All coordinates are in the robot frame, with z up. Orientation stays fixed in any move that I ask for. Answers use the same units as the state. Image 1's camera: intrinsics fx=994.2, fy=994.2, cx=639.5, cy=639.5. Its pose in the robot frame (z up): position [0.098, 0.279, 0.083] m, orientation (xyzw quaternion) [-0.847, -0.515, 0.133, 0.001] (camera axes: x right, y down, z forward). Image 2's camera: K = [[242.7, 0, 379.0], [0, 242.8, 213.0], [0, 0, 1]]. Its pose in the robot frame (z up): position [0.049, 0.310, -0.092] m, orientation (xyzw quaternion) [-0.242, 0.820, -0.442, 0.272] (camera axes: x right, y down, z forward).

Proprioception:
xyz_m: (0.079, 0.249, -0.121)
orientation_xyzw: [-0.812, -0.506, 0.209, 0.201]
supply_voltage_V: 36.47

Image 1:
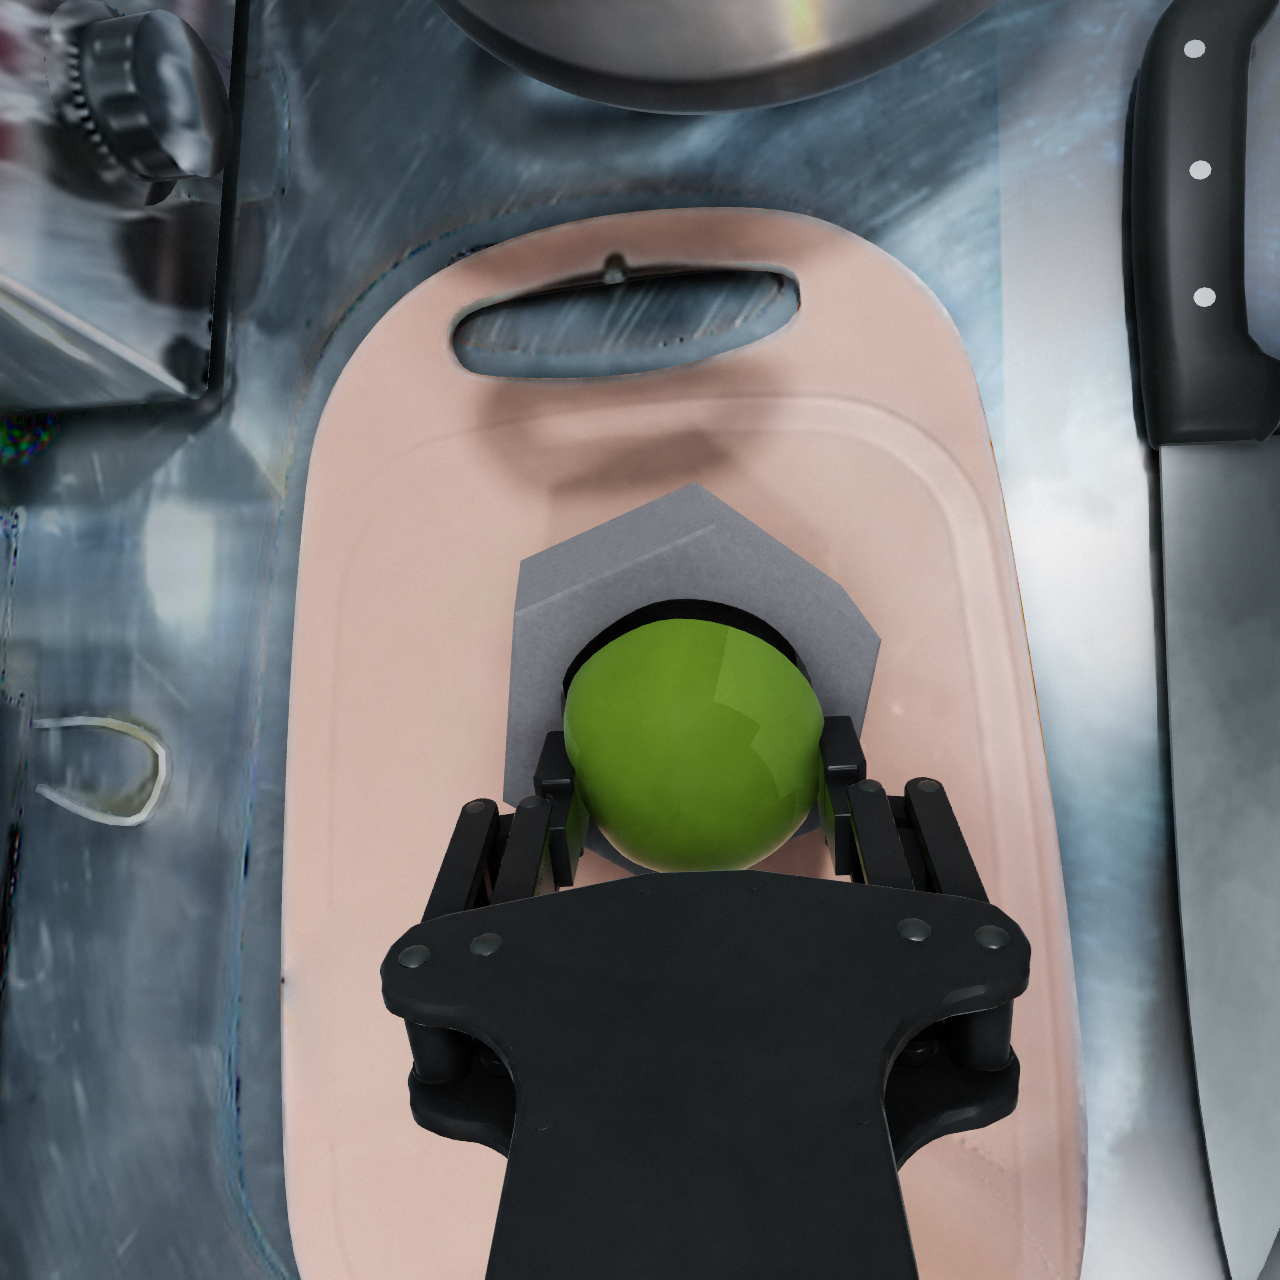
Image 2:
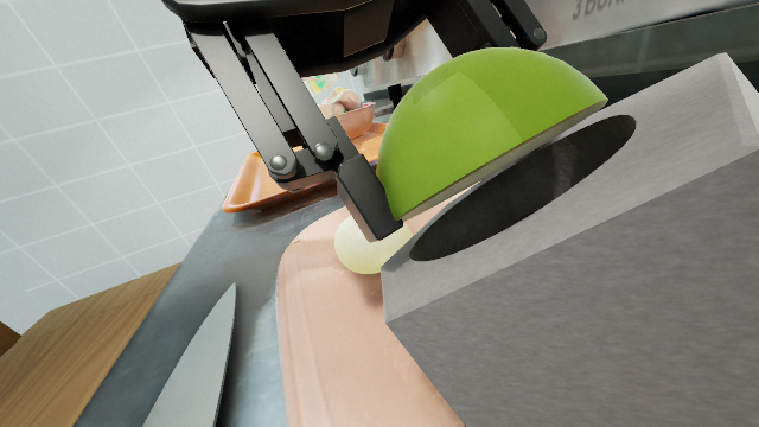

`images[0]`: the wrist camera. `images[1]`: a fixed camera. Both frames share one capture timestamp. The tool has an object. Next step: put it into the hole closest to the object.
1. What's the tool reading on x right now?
0.079
